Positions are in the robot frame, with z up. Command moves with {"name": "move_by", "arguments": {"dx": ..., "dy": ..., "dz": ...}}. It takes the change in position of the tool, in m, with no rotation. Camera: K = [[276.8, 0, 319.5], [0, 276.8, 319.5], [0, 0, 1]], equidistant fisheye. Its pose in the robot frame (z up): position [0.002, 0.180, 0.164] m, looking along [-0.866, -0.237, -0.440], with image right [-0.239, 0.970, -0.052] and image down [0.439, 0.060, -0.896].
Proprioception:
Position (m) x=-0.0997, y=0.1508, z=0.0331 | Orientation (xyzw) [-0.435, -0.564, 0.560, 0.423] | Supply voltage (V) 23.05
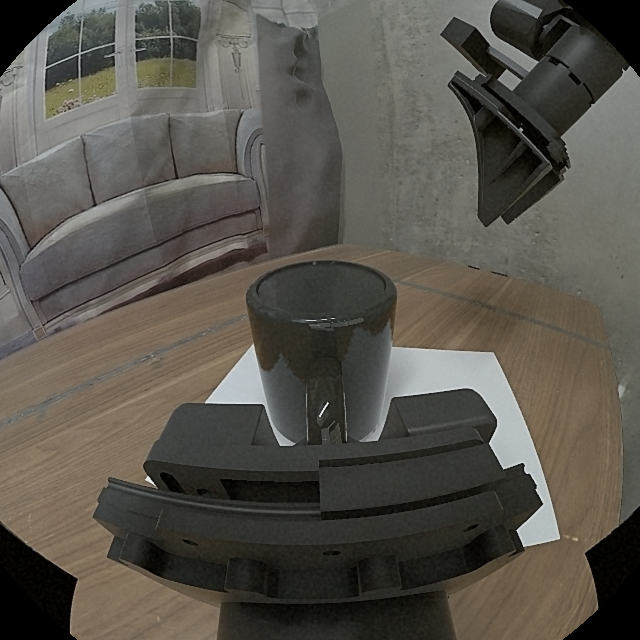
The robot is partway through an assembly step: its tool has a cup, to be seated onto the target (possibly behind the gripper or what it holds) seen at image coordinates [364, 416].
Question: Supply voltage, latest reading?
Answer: 23.05 V
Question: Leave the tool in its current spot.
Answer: {"name": "move_by", "arguments": {"dx": 0.0000, "dy": 0.0000, "dz": 0.0000}}
